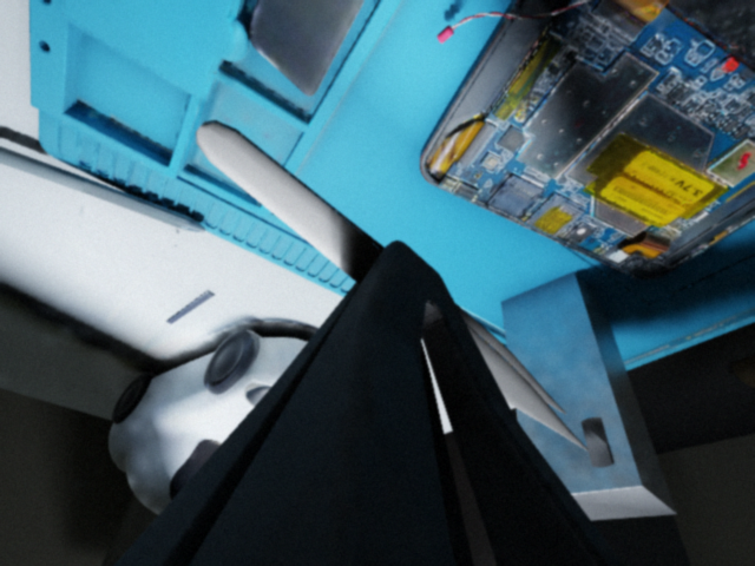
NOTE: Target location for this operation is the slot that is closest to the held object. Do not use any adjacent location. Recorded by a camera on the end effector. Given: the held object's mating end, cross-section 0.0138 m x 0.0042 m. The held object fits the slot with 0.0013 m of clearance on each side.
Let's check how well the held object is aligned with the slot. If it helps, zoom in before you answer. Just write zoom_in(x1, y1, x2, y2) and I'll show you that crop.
zoom_in(510, 340, 660, 490)
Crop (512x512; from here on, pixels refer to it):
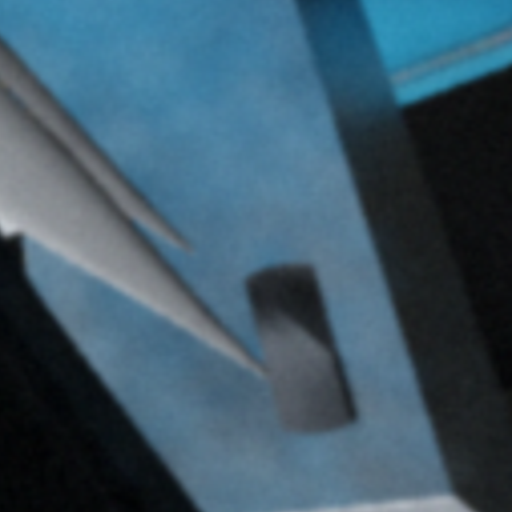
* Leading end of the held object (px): (230, 312)
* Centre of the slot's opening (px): (297, 345)
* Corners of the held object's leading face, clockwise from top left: (189, 252), (195, 248), (274, 376), (267, 380)
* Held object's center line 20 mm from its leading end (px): (133, 235)
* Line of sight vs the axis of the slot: 26°
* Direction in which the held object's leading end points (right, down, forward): [0.68, 0.53, 0.52]
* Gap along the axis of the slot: 12 mm
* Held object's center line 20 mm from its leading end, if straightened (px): (132, 233)
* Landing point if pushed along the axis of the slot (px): (281, 353)

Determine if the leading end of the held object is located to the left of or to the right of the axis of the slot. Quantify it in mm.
Left, 2 mm

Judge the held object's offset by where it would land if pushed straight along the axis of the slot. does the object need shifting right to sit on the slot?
yes

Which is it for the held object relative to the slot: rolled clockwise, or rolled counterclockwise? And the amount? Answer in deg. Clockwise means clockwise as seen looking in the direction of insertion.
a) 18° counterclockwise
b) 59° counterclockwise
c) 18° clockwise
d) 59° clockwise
a

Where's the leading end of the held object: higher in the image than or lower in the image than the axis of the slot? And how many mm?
0 mm

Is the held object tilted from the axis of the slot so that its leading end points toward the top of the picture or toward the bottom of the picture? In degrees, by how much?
0°
